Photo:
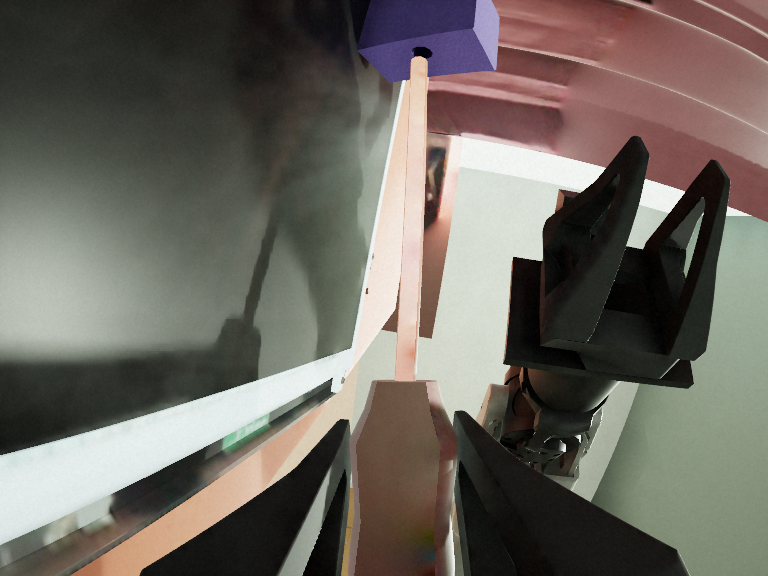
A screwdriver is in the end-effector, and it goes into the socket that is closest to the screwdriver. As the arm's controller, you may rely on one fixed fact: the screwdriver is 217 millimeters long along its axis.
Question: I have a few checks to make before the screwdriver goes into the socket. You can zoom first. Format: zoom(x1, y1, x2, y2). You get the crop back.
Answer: zoom(360, 30, 480, 150)
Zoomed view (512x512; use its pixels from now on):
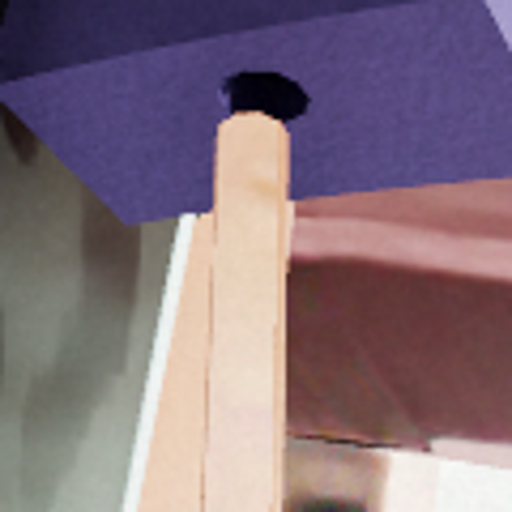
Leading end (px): (251, 135)
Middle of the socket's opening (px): (262, 97)
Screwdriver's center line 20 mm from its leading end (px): (254, 314)
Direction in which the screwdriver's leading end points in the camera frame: [0.04, -0.98, 0.18]
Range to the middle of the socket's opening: 15.3 cm
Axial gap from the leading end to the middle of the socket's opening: 7.0 mm
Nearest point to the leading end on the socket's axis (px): (251, 158)
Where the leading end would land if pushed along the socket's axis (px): (263, 73)
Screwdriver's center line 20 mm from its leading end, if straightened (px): (216, 330)
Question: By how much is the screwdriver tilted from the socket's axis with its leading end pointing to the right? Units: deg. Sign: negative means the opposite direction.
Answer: -8
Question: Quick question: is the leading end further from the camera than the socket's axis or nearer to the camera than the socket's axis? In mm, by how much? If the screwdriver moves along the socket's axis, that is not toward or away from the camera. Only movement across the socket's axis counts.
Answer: 3.5 mm nearer
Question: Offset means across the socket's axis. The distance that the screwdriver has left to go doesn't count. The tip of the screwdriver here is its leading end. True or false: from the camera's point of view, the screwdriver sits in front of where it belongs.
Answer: True
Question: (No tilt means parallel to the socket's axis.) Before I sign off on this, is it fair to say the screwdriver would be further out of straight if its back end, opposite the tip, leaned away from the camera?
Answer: No
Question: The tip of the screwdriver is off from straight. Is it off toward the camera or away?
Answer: away
